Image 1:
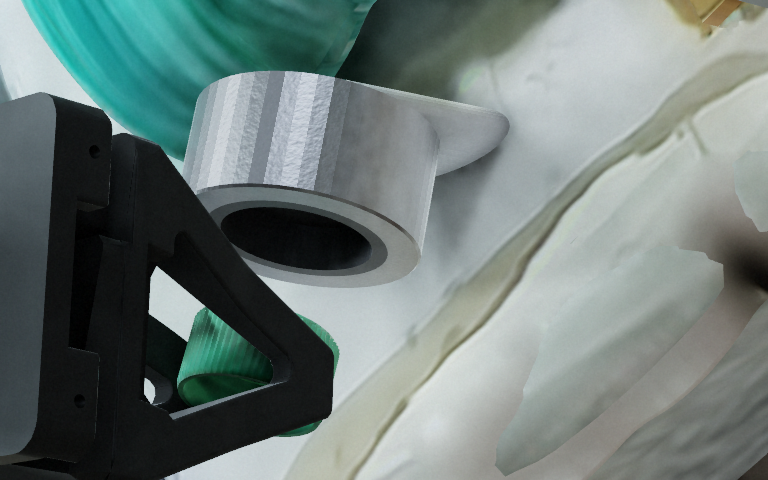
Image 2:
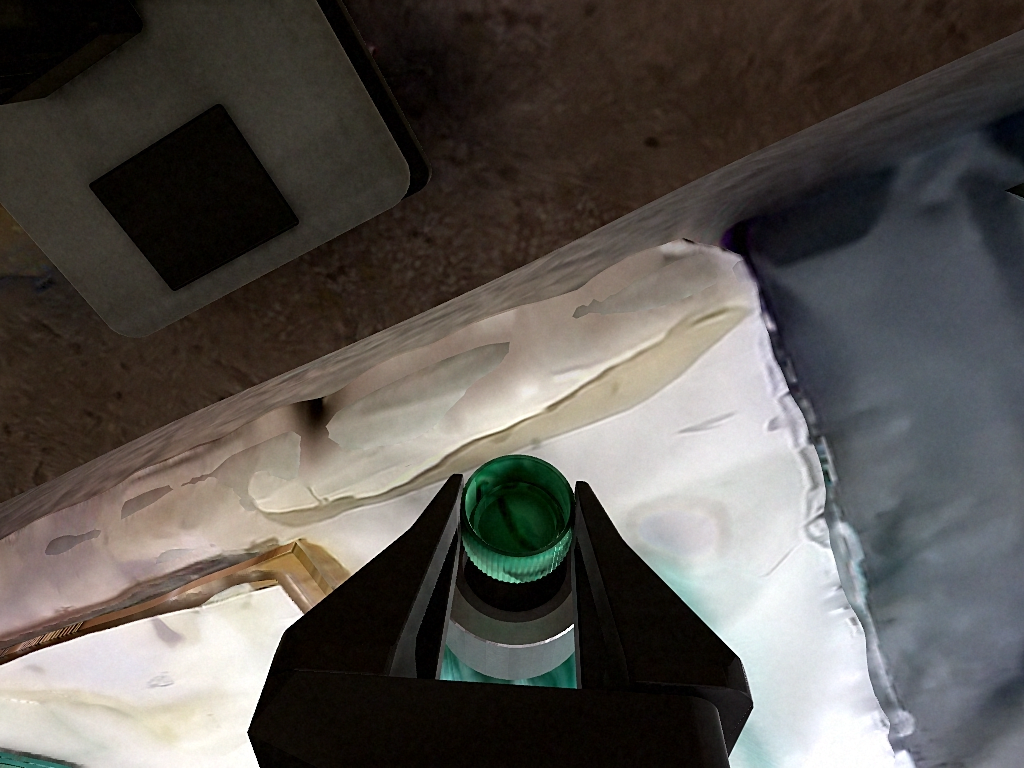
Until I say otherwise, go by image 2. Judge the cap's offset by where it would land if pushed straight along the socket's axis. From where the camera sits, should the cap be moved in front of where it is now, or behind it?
behind
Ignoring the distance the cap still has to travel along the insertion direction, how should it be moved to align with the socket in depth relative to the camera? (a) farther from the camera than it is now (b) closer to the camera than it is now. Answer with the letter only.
a
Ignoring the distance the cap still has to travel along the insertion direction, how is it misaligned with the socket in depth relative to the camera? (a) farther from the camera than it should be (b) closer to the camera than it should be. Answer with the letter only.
b
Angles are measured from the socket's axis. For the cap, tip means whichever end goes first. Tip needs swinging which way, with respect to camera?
Toward the camera.
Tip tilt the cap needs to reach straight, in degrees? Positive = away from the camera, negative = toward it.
-5.0°
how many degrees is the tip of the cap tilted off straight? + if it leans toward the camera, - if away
-5.0°
